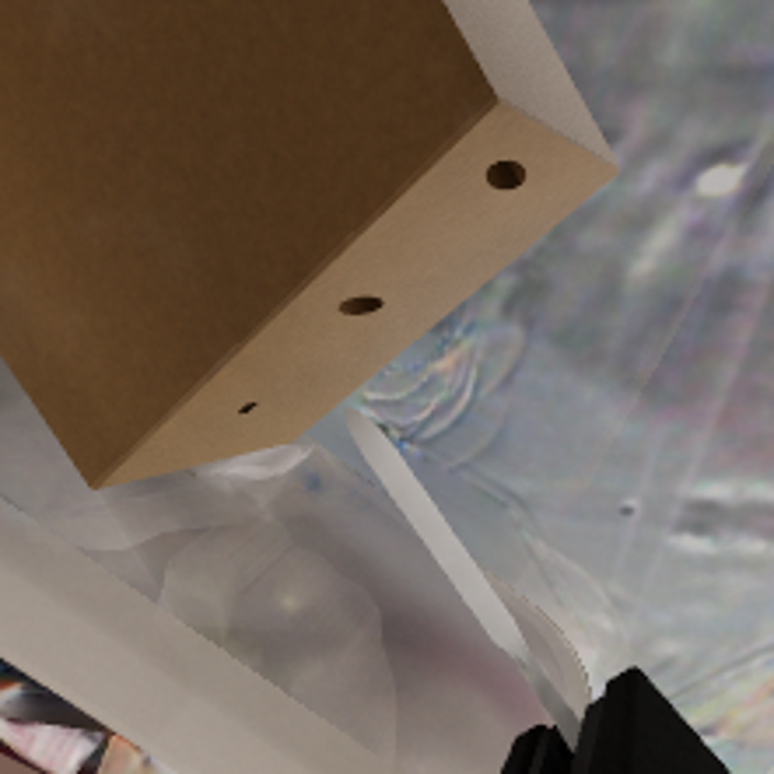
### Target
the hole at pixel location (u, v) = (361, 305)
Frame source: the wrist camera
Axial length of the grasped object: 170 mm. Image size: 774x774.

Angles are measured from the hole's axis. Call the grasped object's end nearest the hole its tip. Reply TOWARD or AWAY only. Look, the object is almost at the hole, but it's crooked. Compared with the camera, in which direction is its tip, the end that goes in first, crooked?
AWAY

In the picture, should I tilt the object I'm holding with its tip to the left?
No

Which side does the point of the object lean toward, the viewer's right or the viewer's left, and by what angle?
The viewer's left, 3°

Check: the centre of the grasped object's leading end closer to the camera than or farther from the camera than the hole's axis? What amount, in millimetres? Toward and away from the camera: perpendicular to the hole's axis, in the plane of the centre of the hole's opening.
farther, 1.9 mm

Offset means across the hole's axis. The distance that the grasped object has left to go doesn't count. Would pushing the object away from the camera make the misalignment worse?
Yes
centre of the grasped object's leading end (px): (350, 408)
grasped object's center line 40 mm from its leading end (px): (546, 692)
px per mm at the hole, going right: 8.9
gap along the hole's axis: 8.5 mm
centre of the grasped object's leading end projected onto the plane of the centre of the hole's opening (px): (310, 344)
